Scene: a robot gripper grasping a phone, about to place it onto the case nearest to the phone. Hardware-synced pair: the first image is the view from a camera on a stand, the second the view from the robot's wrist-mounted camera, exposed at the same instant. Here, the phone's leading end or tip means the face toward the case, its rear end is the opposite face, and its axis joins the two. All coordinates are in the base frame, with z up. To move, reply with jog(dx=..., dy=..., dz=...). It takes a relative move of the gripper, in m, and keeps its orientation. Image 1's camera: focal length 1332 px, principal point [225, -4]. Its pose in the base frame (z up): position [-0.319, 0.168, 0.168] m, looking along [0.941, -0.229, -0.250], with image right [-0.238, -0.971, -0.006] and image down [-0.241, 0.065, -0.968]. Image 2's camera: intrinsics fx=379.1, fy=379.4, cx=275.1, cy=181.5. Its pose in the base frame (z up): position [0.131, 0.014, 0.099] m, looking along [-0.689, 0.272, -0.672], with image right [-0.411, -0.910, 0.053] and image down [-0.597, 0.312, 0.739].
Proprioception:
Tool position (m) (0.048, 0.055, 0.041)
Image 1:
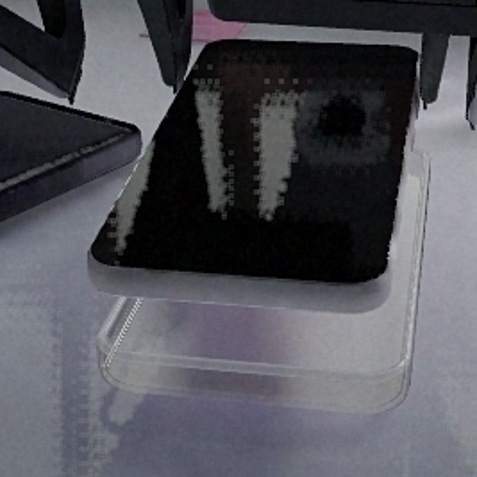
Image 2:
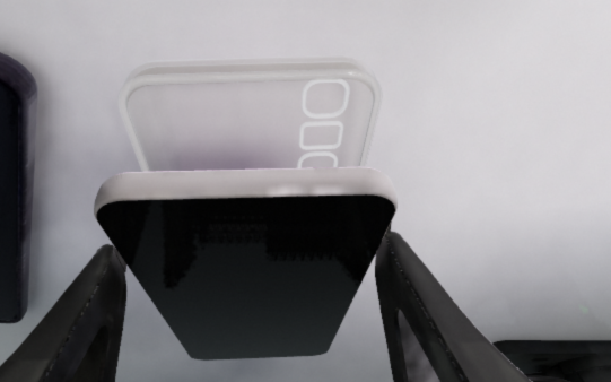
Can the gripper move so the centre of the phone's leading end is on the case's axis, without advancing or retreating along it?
jog(dx=0.003, dy=-0.003, dz=0.000)
